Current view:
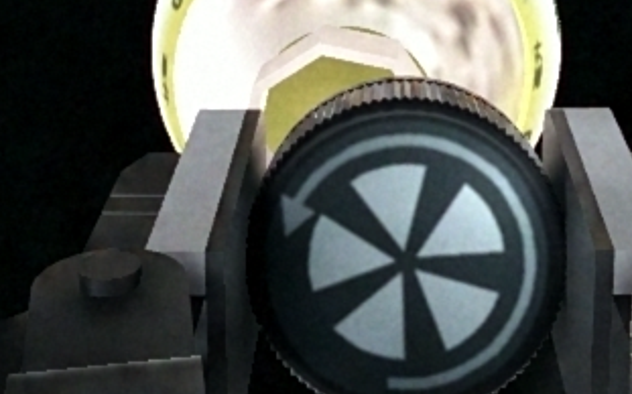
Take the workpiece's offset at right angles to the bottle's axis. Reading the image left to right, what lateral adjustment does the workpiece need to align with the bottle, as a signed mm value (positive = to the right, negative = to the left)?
-8.5 mm
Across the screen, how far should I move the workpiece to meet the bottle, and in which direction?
8.5 mm to the left
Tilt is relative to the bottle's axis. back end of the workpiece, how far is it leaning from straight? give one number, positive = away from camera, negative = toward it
-6°
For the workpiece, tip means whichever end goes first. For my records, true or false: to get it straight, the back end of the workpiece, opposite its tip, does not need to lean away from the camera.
False
